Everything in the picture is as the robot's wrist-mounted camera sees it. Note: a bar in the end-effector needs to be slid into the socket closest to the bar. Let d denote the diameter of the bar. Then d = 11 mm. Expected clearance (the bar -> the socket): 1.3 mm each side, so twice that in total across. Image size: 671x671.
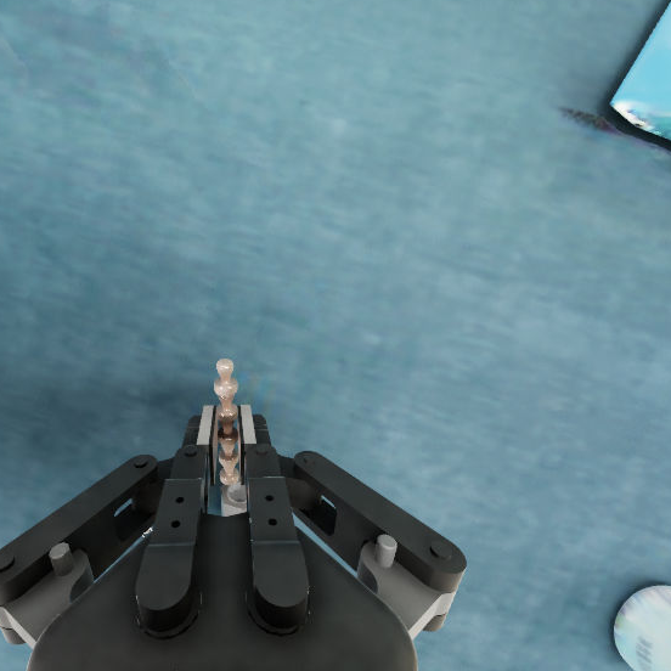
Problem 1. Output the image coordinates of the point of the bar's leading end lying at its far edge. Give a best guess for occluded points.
x=229, y=470
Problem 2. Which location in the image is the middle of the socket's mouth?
x=239, y=491
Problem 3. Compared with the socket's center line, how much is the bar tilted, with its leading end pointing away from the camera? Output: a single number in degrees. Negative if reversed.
-1
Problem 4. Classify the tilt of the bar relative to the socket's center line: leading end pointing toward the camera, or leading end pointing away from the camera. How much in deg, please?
1° toward
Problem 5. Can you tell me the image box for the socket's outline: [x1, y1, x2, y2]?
[228, 482, 251, 502]
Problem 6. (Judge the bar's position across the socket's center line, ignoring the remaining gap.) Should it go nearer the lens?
Yes
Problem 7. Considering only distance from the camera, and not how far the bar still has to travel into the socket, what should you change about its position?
Move it closer to the camera
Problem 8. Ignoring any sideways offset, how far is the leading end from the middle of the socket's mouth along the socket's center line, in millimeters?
6 mm
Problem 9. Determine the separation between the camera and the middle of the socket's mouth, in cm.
20.1 cm
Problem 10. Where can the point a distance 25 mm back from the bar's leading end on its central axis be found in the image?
x=228, y=448
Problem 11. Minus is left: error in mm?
-6 mm
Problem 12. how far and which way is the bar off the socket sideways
6 mm left
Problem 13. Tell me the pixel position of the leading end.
x=229, y=478
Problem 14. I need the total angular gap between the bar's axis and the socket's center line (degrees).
1
